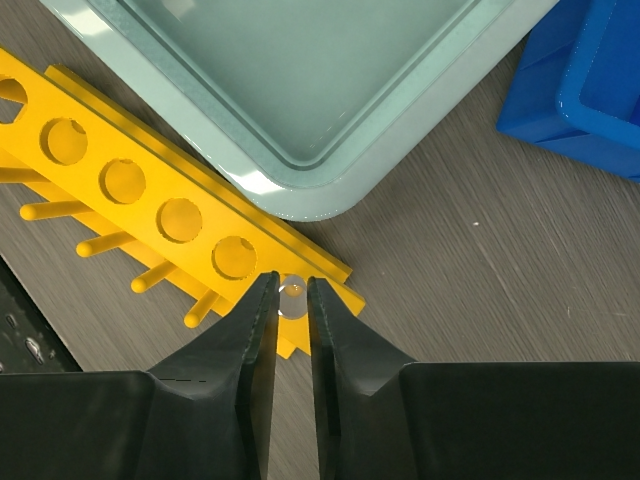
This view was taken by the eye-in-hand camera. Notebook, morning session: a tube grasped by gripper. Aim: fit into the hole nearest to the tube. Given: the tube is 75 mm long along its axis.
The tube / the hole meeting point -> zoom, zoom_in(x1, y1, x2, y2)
zoom_in(240, 220, 340, 320)
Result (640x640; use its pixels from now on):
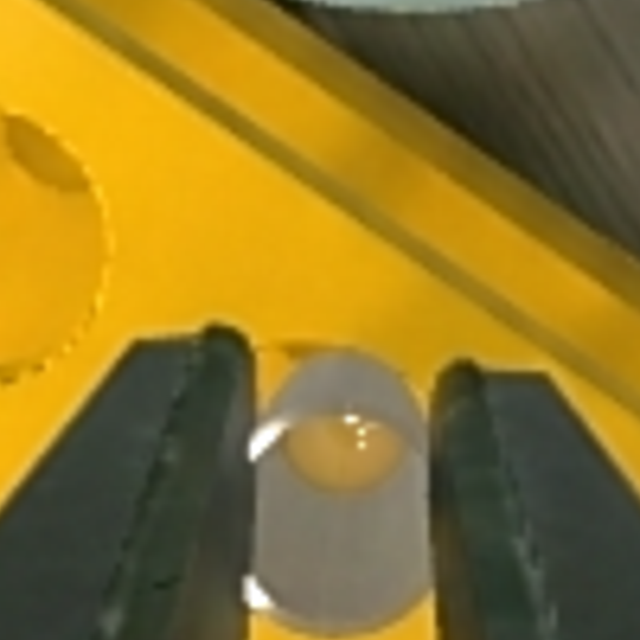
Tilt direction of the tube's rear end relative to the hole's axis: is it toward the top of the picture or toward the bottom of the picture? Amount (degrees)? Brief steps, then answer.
Leading end at (345, 423)
50 mm back along its center line: (340, 478)
If it were straight, that would be at (330, 618)
The difference has a component of 136.7 px toward the top of the picture
At about 16.55 px/mm, that's 136.7 / 16.55 = 8.3 mm
Its rear end leans asin(8.3 / 50) = 10° that way, so its leading end points toward the bottom of the picture
Final answer: up, 10°
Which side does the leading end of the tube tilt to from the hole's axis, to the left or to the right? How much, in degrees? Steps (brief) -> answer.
Leading end at (345, 423)
50 mm back along its center line: (340, 478)
If it were straight, that would be at (330, 618)
The difference has a component of 10.7 px to the right
At about 17.04 px/mm, that's 10.7 / 17.04 = 0.6 mm
Its rear end leans asin(0.6 / 50) = 1° that way, so its leading end points to the left
Final answer: left, 1°
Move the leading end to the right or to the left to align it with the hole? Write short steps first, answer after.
Leading end at (345, 423), hole at (306, 481)
Gap along the axis ≈ 3.5 mm
Pushed straight in, it lands at (346, 413)
Its miss has a component of 40.4 px to the right
Scale that way ≈ 12.97 px/mm
Offset = 40.4 / 12.97 = 3.1 mm
Final answer: left
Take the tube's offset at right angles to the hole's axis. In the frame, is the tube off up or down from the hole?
up
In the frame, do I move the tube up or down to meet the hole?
down
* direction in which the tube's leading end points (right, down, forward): [-0.05, 0.04, 1.00]
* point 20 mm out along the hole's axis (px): (297, 552)
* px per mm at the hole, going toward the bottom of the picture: 12.6
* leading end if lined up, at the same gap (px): (304, 492)
